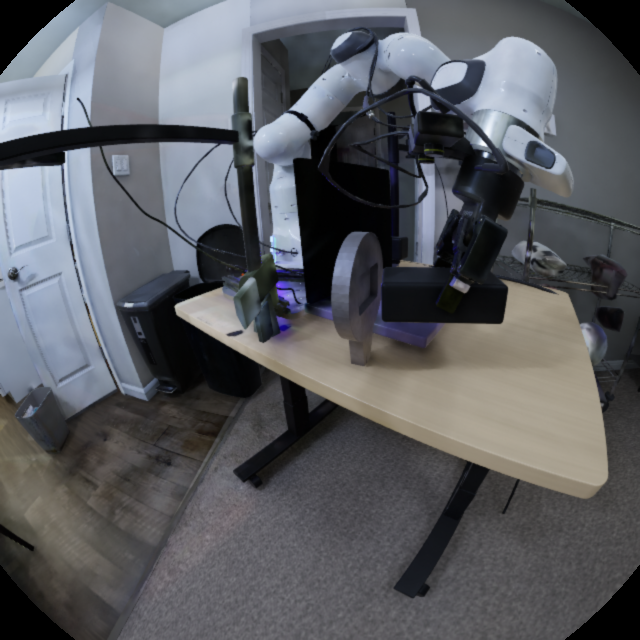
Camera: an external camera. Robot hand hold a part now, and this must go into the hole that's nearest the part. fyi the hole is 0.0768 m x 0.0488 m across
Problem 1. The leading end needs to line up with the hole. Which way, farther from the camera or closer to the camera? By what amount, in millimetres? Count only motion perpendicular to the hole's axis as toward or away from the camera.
Can't tell exactly from this view: probably between 3.0 mm closer and 16.0 mm farther. A closer look or another angle would help.
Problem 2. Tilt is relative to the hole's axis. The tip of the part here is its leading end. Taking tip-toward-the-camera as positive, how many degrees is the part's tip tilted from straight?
11 degrees
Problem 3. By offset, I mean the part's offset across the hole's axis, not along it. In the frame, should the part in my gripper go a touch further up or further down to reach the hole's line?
up
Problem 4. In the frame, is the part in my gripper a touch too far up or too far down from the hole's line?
down
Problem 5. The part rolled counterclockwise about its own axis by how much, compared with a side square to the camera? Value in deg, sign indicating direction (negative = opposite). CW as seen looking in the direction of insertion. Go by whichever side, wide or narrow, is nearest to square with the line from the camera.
19
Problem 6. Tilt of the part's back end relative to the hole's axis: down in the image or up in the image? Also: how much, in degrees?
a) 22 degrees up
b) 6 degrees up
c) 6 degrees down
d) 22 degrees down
b
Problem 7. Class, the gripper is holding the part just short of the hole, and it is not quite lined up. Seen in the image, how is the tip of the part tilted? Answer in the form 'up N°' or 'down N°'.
down 6°
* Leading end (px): [382, 292]
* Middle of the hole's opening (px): [369, 287]
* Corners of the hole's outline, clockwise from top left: [358, 276], [377, 261], [377, 295], [359, 317]
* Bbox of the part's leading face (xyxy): [380, 267, 383, 321]
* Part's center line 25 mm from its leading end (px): [403, 292]
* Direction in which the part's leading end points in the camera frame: [-0.96, -0.02, 0.26]
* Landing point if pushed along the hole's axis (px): [367, 290]
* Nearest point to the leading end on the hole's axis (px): [383, 289]
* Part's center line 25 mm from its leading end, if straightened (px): [402, 295]
